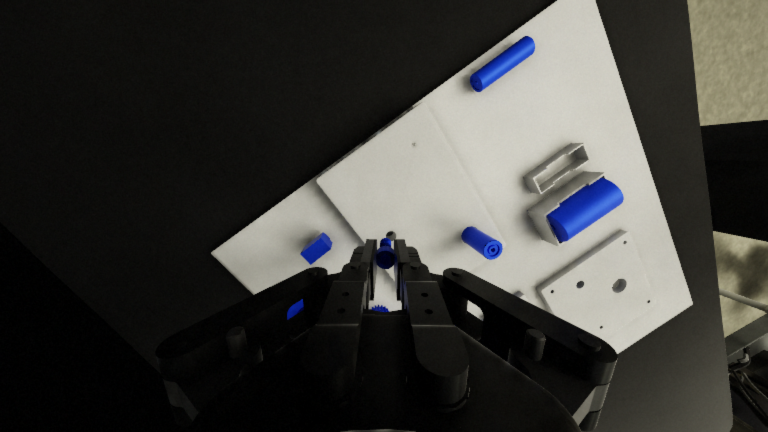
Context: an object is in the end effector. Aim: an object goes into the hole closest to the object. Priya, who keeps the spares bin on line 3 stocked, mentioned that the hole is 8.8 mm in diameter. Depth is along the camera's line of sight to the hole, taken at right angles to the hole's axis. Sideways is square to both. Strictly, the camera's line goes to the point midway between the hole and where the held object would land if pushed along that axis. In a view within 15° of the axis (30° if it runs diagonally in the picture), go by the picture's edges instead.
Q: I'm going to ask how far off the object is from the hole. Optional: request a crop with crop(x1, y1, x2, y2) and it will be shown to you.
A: crop(320, 190, 420, 290)
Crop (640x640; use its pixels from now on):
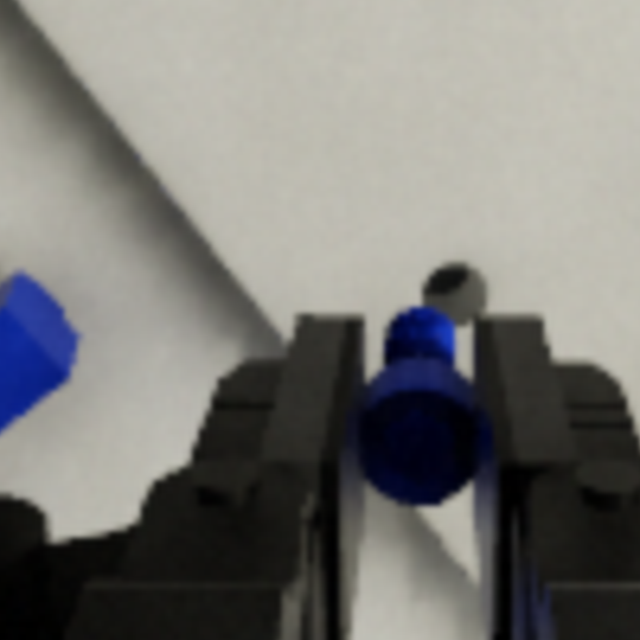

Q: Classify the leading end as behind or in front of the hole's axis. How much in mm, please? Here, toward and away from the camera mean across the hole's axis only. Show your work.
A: Leading end at (420, 339), hole at (455, 295)
Gap along the axis ≈ 29.4 mm
Pushed straight in, it lands at (390, 263)
Its miss has a component of 55.7 px toward the viewer
Scale that way ≈ 6.99 px/mm
Offset = 55.7 / 6.99 = 8.0 mm
Answer: 8.0 mm in front

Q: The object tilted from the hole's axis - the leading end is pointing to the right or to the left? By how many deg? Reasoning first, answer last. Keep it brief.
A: Leading end at (420, 339)
20 mm back along its center line: (419, 412)
If it were straight, that would be at (446, 406)
The difference has a component of 26.9 px to the left
At about 9.73 px/mm, that's 26.9 / 9.73 = 2.8 mm
Its back end leans asin(2.8 / 20) = 8° that way, so its leading end points to the right
Answer: 8° right

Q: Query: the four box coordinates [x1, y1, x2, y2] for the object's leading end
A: [384, 306, 455, 371]

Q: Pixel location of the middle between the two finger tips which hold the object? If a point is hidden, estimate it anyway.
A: (419, 432)

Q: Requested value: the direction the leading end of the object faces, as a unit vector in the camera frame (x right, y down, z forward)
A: [0.01, -0.27, 0.96]

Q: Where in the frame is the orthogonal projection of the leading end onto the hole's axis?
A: (494, 375)
